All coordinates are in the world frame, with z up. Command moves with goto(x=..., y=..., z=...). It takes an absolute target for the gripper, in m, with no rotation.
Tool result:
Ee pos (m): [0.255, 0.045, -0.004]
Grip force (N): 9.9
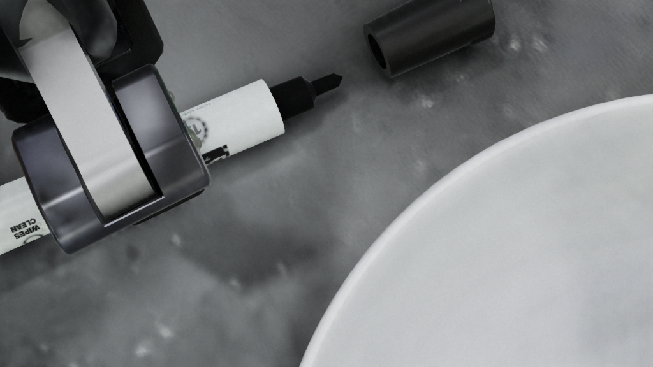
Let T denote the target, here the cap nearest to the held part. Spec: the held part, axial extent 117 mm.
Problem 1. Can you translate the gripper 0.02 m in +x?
goto(x=0.275, y=0.045, z=-0.004)
